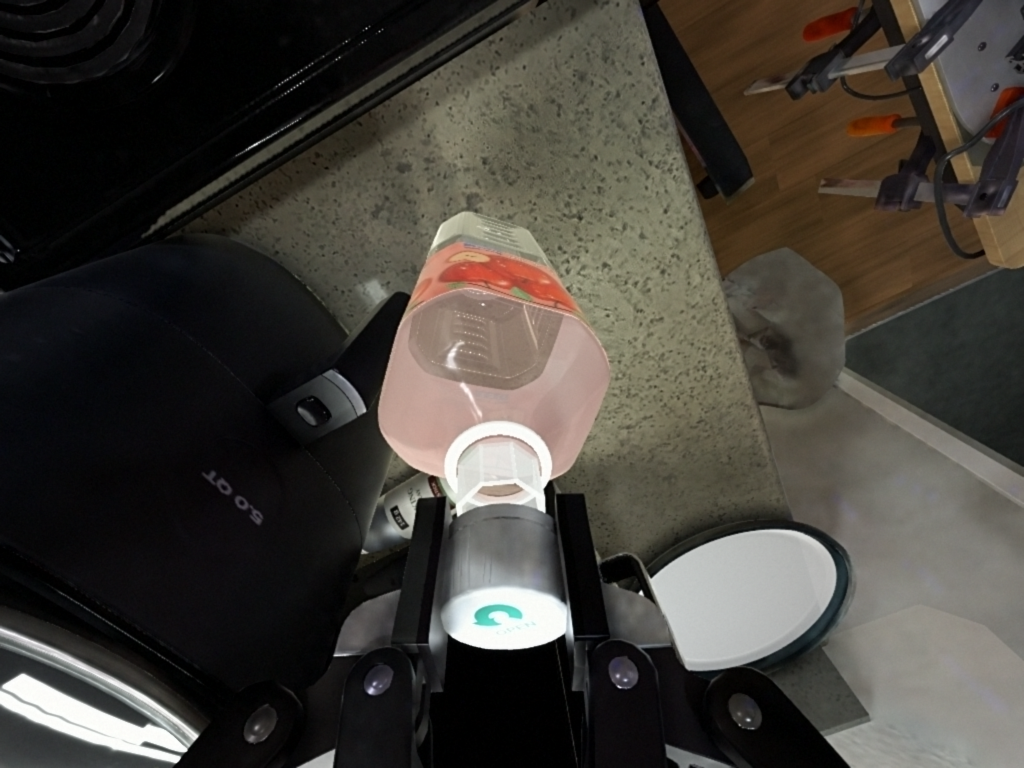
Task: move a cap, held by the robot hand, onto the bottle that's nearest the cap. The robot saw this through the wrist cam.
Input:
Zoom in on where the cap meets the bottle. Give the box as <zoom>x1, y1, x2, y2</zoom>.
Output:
<zoom>410, 440, 620, 650</zoom>
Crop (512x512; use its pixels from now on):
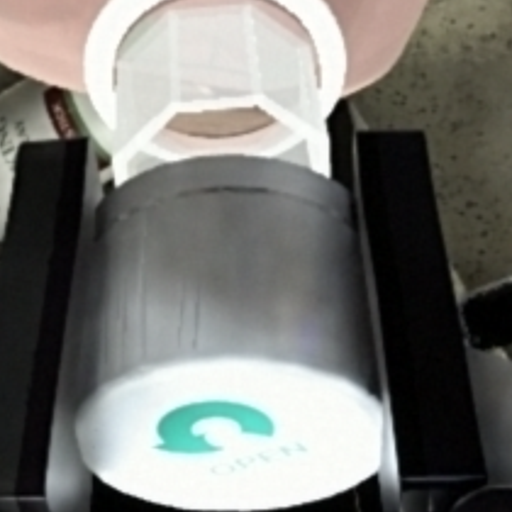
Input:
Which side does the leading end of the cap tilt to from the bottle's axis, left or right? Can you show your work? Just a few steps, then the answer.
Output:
Leading end at (230, 245)
20 mm back along its center line: (230, 434)
If it were straight, that would be at (245, 410)
The difference has a component of 16.6 px left
At about 10.84 px/mm, that's 16.6 / 10.84 = 1.5 mm
Its tail end leans asin(1.5 / 20) = 4° that way, so its leading end points right
Answer: Right
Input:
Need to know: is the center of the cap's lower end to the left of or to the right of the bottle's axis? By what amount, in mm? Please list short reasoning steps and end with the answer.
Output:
Leading end at (230, 245), bottle at (224, 184)
Gap along the axis ≈ 5.2 mm
Pushed straight on, it lands at (227, 210)
Its miss has a component of 1.7 px right
Scale that way ≈ 9.04 px/mm
Offset = 1.7 / 9.04 = 0.2 mm
Answer: 0.2 mm right
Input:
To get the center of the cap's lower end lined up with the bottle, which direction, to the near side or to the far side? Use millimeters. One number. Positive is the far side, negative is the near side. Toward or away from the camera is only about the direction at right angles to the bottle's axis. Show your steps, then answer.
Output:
Leading end at (230, 245), bottle at (224, 184)
Gap along the axis ≈ 5.2 mm
Pushed straight on, it lands at (227, 210)
Its miss has a component of 26.3 px to the far side
Scale that way ≈ 6.83 px/mm
Offset = 26.3 / 6.83 = 3.9 mm
Answer: -3.9
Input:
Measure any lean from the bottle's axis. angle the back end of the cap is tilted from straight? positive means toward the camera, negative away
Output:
-11°
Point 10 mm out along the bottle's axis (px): (229, 253)
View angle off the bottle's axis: 43 deg
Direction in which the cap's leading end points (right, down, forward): [-0.01, -0.61, 0.79]
